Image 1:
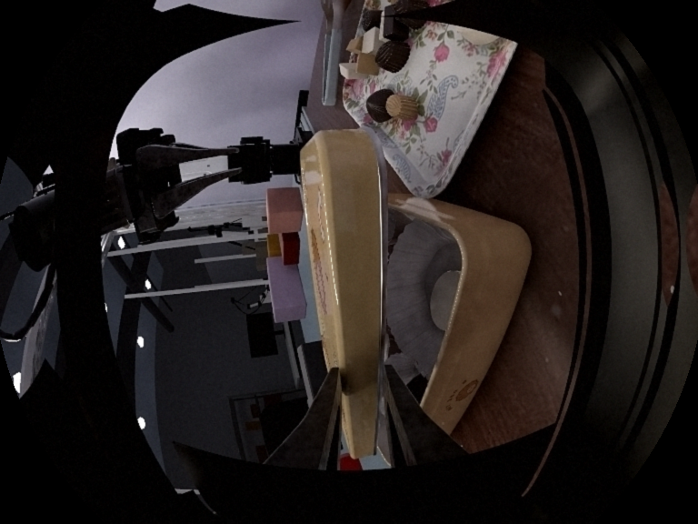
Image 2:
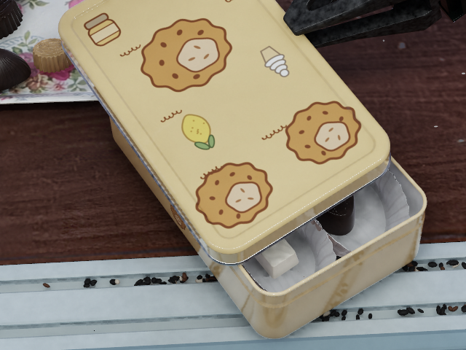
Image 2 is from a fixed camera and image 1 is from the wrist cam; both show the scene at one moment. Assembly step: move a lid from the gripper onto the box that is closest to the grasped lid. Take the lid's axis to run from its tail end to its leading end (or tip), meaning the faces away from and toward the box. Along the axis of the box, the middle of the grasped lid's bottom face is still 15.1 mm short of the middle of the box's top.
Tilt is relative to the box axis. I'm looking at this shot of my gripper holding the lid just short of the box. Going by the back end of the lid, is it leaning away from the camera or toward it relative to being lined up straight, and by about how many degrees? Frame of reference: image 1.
Away from the camera, 9°
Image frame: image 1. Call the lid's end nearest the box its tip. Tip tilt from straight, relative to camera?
9° toward the camera.
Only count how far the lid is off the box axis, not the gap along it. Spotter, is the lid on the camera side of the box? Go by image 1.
Yes
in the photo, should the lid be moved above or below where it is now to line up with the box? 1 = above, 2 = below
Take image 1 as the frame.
2
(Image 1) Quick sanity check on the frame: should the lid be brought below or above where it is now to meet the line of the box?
Below
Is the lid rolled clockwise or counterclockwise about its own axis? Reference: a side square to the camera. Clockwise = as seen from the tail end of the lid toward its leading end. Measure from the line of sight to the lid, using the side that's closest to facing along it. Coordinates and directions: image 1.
Clockwise
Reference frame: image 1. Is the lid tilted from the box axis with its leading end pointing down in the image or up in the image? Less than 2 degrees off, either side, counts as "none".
none
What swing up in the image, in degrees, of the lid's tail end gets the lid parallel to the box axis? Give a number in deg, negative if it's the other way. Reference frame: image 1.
-1
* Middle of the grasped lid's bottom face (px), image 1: (349,310)
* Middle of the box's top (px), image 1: (373,348)
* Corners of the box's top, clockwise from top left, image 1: (348,190), (472,234), (391,471), (342,378)
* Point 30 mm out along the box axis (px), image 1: (330,358)
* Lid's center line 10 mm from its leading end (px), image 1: (333,312)
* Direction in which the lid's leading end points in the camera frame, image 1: [0.97, -0.14, 0.19]
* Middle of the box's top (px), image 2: (258,139)
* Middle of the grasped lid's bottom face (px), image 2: (219,96)
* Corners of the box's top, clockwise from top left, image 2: (95,78), (252,1), (438,205), (266,305)
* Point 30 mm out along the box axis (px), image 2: (258,106)
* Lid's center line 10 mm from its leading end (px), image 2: (218,87)
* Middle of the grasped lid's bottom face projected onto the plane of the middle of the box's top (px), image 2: (220,112)
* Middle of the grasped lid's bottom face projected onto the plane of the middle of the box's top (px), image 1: (372,305)
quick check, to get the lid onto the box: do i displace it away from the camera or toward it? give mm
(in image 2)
toward the camera, 21 mm
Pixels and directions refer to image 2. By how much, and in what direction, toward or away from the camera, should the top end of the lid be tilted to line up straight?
8° away from the camera
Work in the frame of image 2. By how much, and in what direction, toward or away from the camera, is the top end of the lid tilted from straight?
8° toward the camera
